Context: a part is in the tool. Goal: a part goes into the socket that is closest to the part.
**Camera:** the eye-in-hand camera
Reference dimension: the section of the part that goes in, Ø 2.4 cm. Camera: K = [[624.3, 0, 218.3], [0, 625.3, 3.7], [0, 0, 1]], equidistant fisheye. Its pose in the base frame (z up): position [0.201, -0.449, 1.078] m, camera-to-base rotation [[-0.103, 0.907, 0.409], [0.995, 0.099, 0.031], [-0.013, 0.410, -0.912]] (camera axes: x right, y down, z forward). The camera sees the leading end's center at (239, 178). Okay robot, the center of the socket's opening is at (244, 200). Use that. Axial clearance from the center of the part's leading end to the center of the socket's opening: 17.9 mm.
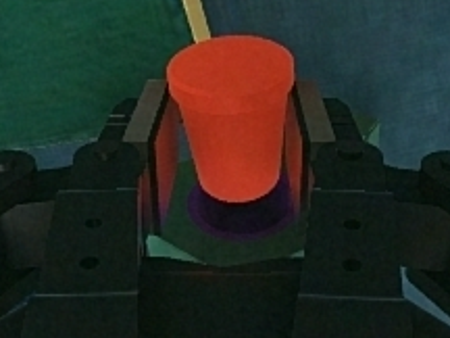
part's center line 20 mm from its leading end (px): (234, 113)
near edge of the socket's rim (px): (247, 233)
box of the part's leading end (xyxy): [199, 154, 279, 203]
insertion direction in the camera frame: [0.08, 0.91, 0.41]
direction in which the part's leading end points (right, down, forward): [0.08, 0.92, 0.38]
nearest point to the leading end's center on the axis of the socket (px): (240, 151)
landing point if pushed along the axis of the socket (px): (243, 227)
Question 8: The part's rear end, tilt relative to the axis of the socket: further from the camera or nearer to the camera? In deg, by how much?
1.7 degrees further
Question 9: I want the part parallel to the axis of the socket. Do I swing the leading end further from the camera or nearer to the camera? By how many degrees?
1.7 degrees further
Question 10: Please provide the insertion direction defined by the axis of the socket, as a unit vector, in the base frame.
[0.98, 0.19, 0.00]
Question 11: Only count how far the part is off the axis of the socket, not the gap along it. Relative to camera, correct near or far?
Far
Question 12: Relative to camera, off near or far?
Near
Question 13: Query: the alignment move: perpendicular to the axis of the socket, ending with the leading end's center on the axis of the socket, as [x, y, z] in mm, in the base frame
[-0.1, 0.3, -11.2]
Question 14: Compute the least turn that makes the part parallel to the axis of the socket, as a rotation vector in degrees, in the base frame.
[0, 2, 0]
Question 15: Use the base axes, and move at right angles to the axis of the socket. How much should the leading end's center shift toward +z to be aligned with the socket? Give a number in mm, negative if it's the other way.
-11.2
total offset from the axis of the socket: 11.2 mm
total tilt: 1.7 degrees
